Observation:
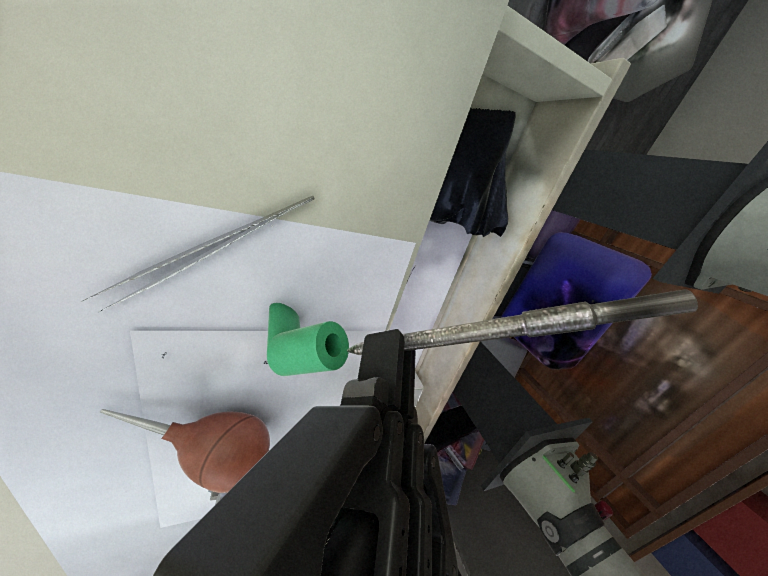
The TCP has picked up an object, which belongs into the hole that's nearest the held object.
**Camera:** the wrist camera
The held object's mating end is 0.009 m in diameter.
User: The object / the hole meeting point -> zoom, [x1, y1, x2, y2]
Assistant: [280, 310, 380, 410]
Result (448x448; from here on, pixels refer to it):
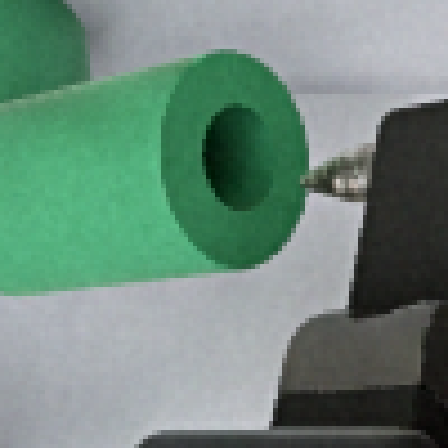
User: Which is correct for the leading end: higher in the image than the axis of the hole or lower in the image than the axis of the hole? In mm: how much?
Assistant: Lower, 5 mm
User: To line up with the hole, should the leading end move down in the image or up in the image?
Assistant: Up
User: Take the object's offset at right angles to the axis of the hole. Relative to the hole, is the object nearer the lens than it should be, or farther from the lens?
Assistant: Farther
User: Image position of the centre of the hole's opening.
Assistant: [240, 156]
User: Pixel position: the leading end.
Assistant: [302, 182]
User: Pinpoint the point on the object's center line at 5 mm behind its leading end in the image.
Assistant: [333, 178]
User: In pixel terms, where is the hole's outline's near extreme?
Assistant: [202, 162]
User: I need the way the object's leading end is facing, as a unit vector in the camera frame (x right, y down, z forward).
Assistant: [-0.88, 0.22, 0.41]
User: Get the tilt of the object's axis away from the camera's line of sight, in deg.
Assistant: 55°
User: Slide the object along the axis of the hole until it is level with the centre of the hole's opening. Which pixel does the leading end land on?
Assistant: [253, 190]
